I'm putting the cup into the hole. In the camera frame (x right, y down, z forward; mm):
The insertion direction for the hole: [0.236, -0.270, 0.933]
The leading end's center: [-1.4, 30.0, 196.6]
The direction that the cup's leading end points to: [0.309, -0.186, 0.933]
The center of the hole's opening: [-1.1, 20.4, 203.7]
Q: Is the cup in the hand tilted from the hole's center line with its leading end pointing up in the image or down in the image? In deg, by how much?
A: 5 deg down
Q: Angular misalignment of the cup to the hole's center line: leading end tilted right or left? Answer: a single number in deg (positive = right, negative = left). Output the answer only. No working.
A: 4
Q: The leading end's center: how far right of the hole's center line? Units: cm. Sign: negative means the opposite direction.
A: 0.19
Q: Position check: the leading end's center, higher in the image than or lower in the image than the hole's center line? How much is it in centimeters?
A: 0.72 cm lower
